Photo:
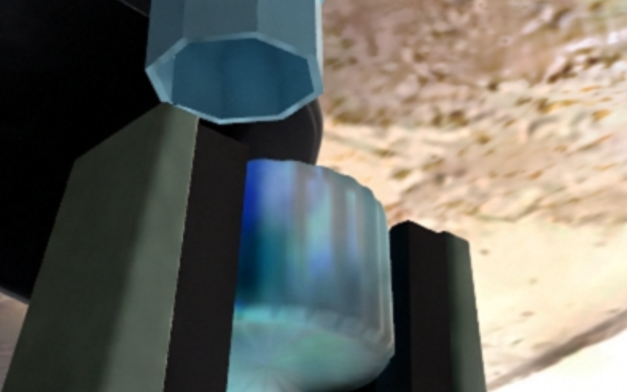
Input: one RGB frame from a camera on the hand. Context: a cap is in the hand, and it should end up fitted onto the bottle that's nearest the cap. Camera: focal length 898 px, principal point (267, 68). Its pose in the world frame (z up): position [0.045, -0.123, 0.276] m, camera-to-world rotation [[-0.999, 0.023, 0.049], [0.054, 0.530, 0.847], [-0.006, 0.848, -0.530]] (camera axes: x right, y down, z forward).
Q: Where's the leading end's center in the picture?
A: (269, 220)
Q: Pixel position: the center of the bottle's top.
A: (236, 81)
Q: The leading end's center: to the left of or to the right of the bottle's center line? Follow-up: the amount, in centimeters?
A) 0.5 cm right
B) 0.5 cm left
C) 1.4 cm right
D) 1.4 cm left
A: A
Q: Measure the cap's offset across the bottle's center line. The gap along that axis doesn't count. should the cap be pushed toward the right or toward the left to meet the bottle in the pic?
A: toward the left
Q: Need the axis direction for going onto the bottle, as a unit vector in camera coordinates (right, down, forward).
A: [0.01, -0.85, 0.53]
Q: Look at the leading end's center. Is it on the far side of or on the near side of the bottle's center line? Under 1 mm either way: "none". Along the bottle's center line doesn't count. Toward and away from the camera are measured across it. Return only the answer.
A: Far side
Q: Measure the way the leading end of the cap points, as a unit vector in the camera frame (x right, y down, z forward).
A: [0.02, -0.79, 0.61]
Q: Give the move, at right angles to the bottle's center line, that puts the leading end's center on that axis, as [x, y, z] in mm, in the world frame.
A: [4.9, -1.8, 0.0]
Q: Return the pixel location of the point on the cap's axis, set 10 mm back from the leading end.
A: (267, 289)
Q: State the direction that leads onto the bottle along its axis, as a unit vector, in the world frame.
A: [0.00, 0.00, -1.00]
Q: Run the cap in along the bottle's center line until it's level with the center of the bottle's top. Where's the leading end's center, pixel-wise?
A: (269, 87)
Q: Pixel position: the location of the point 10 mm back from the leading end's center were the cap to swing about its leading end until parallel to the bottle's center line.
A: (268, 292)
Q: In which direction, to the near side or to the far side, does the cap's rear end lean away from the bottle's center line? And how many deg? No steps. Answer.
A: Near side, 5.6°
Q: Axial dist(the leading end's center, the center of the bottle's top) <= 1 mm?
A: No
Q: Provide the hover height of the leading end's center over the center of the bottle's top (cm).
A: 2.1 cm
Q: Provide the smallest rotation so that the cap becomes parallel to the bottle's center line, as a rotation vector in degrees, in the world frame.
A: [-6, 0, 0]
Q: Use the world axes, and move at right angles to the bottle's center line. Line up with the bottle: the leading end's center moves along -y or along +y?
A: -y
